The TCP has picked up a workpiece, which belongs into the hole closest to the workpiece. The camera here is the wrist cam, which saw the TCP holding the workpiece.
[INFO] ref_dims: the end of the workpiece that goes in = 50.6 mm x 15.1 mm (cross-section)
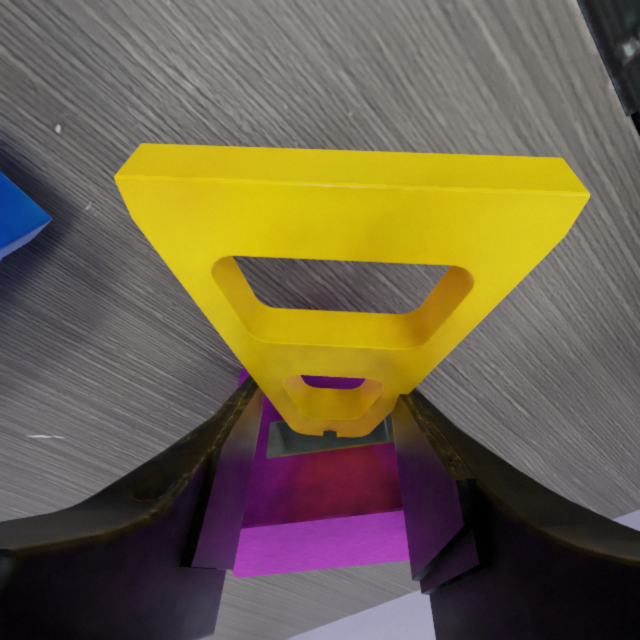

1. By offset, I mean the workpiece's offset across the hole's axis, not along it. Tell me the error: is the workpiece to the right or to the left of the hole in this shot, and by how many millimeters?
To the right, 1.4 millimeters

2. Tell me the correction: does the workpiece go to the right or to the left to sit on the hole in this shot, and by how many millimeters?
To the left, 1.4 millimeters

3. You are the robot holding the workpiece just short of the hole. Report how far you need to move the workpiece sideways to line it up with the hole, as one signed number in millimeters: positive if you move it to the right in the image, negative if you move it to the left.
-1.4 mm

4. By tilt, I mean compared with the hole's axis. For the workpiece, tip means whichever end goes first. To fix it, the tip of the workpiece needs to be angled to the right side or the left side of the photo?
It needs to be angled to the right side.

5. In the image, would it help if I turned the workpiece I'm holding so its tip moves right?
Yes

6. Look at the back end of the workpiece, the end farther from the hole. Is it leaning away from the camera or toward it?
Toward it

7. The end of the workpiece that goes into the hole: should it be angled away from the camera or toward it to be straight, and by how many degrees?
Toward the camera, 17°

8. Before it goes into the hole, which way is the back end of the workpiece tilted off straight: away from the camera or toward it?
The back end is tilted 17° toward the camera.

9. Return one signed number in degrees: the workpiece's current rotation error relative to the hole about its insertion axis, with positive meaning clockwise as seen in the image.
6

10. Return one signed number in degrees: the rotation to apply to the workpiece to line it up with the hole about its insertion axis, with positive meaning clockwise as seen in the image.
-6
